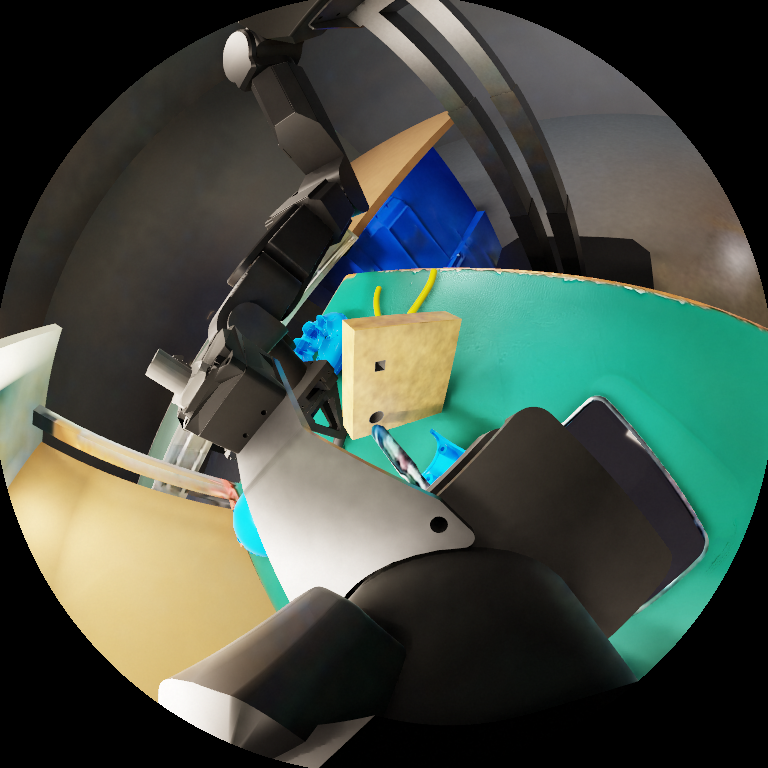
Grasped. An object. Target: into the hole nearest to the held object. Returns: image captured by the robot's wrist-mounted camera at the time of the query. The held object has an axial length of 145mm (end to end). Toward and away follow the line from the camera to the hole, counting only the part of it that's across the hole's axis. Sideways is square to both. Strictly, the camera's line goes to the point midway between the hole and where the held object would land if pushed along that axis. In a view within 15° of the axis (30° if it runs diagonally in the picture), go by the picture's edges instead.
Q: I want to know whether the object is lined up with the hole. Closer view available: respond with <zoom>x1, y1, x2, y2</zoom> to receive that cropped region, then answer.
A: <zoom>320, 370, 420, 470</zoom>
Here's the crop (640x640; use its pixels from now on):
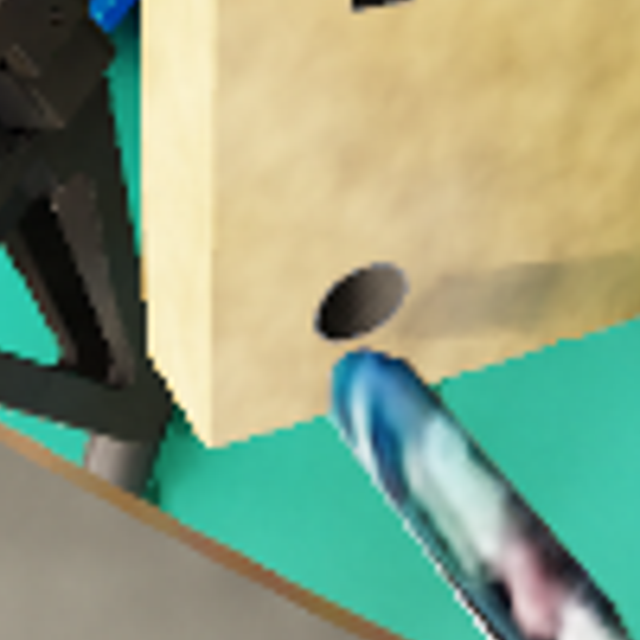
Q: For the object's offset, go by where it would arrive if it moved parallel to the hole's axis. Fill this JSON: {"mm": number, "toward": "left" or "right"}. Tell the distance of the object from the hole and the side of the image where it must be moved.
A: {"mm": 6, "toward": "right"}
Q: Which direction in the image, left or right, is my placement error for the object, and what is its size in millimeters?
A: Left, 6 mm
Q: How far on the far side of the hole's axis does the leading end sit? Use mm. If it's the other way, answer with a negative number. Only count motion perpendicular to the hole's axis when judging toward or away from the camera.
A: -4
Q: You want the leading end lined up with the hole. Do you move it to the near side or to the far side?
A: Far side
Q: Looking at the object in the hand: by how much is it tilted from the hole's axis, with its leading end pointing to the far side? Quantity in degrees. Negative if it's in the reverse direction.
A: 0
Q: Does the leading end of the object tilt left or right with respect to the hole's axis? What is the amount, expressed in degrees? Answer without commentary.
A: Left, 1°
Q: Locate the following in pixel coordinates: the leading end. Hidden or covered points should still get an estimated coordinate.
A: [350, 364]
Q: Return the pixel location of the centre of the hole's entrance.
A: [360, 303]
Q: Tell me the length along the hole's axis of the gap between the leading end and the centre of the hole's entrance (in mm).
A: 11 mm
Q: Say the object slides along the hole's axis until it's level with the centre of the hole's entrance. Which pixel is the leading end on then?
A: [313, 314]
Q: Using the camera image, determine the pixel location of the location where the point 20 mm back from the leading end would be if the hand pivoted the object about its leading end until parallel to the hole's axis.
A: [426, 467]
